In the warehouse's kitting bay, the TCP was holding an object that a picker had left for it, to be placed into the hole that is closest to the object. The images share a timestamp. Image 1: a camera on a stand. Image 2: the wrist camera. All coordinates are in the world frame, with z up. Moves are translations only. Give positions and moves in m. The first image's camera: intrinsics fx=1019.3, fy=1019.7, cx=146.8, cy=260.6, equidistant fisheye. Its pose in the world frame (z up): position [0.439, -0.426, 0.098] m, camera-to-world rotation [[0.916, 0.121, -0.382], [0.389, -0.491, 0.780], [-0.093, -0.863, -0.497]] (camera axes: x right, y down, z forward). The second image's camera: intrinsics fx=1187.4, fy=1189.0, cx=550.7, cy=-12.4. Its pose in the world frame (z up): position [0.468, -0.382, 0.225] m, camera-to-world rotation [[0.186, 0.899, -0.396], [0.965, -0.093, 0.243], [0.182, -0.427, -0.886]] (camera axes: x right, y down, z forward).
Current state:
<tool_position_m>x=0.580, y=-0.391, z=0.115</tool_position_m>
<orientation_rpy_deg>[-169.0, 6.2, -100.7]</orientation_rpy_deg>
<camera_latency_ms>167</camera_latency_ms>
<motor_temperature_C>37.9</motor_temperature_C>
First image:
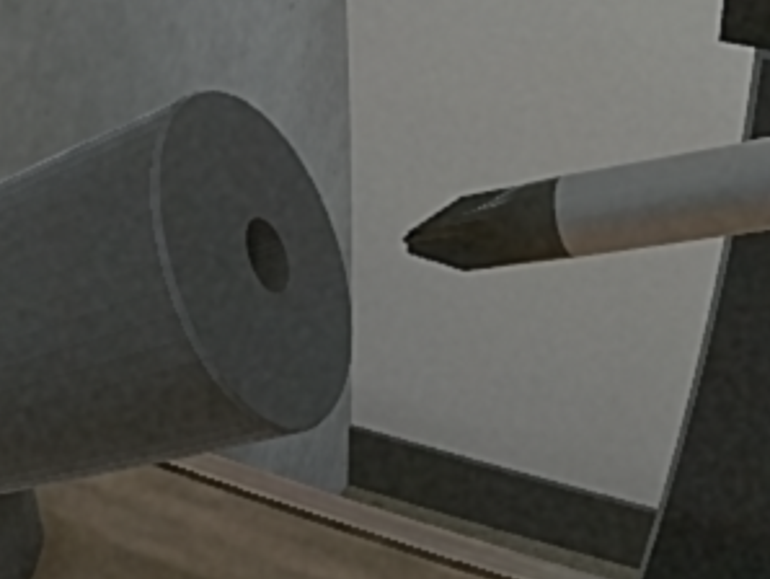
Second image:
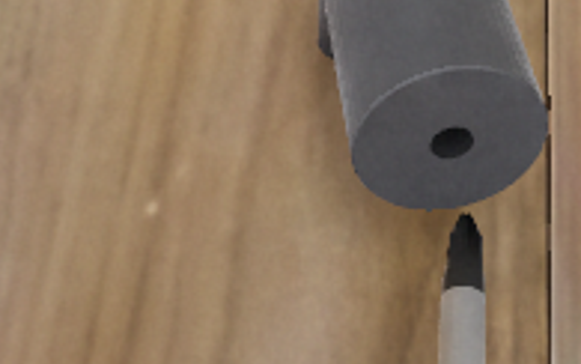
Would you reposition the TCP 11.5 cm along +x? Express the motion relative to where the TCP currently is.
x=0.115, y=0.000, z=0.000
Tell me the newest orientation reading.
[-169.0, 6.2, -100.7]
